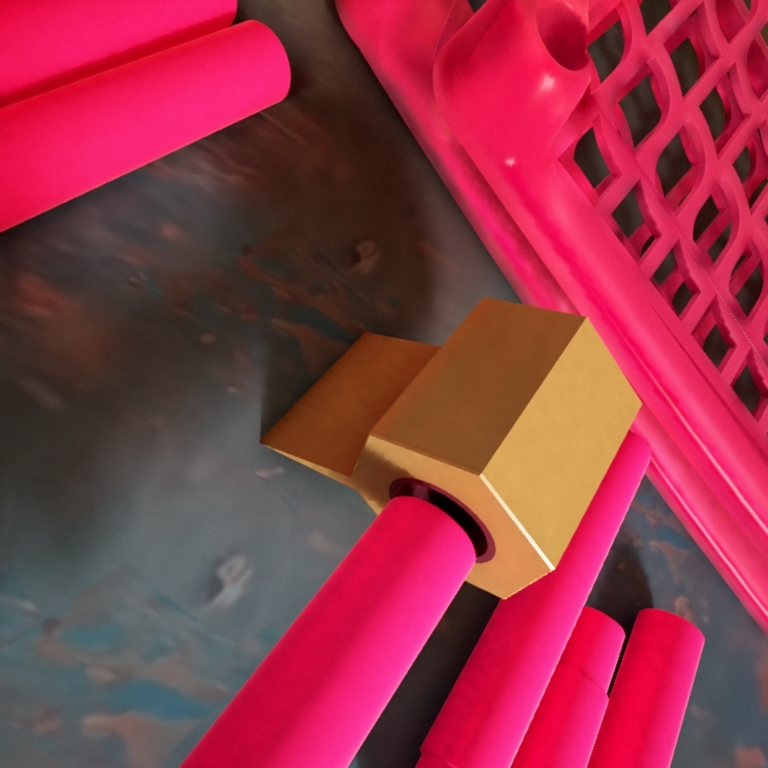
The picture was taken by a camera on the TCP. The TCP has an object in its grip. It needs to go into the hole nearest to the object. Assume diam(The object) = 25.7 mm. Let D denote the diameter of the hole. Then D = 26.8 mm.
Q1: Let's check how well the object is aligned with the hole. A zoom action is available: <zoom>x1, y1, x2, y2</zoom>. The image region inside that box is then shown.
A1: <zoom>110, 318, 560, 768</zoom>
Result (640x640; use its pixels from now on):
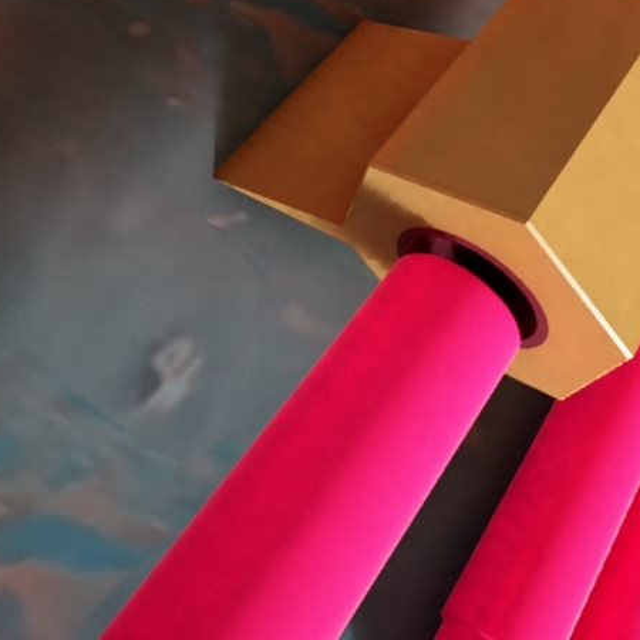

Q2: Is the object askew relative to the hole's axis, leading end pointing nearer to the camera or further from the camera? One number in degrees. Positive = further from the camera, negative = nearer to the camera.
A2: +4.3

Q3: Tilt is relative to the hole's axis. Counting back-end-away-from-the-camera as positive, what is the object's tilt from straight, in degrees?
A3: -4.3 degrees
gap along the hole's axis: 4.5 mm
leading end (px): (455, 306)
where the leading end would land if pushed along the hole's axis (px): (468, 287)
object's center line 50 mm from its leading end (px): (274, 563)
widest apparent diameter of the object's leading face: 150 px
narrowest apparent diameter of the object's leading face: 70 px
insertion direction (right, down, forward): [0.56, -0.64, 0.53]
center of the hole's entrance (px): (469, 289)
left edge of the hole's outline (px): (407, 245)

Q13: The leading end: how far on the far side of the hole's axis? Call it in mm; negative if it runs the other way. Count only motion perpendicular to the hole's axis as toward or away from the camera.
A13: -0.6
